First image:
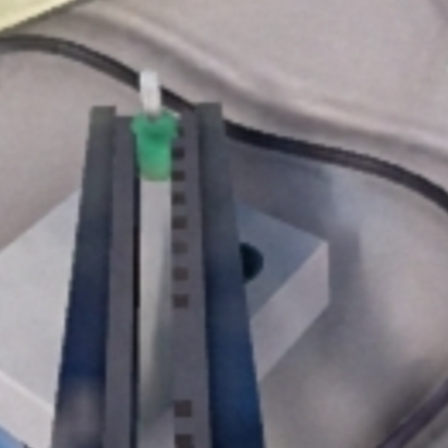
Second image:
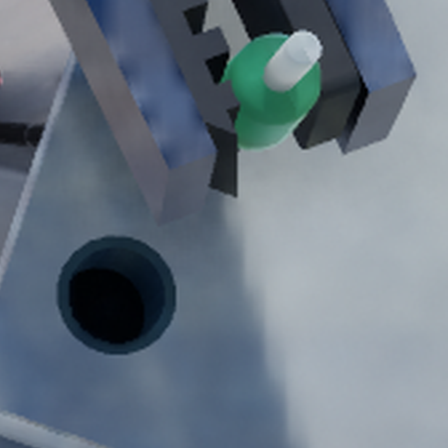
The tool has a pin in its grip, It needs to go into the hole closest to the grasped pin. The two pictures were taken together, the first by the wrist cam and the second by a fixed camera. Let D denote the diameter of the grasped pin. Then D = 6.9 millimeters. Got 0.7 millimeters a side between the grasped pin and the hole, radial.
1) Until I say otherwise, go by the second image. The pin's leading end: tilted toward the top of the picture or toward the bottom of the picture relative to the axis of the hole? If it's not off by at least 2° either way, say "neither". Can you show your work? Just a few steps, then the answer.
Leading end at (251, 106)
10 mm back along its center line: (281, 72)
If it were straight, that would be at (284, 69)
The difference has a component of 3.0 px toward the bottom of the picture
At about 14.09 px/mm, that's 3.0 / 14.09 = 0.2 mm
Its rear end leans asin(0.2 / 10) = 1° that way, so its leading end points toward the top of the picture
=> neither
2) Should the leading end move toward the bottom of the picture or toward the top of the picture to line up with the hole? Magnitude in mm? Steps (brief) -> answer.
Leading end at (251, 106), hole at (116, 295)
Gap along the axis ≈ 26.0 mm
Pushed straight in, it lands at (183, 183)
Its miss has a component of 112.2 px toward the top of the picture
Scale that way ≈ 11.44 px/mm
Offset = 112.2 / 11.44 = 9.8 mm
=> down, 9.8 mm
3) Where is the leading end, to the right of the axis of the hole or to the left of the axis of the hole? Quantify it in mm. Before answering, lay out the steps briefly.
Leading end at (251, 106), hole at (116, 295)
Gap along the axis ≈ 26.0 mm
Pushed straight in, it lands at (183, 183)
Its miss has a component of 68.6 px right
Scale that way ≈ 11.54 px/mm
Offset = 68.6 / 11.54 = 5.9 mm
=> right, 5.9 mm
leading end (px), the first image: (159, 170)
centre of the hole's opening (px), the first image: (231, 262)
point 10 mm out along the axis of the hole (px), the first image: (227, 216)
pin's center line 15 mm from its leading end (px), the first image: (149, 83)
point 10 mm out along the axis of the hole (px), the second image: (136, 274)
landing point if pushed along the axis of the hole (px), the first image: (176, 298)
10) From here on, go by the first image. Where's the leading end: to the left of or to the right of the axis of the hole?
left
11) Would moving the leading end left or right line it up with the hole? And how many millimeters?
right, 9.4 mm
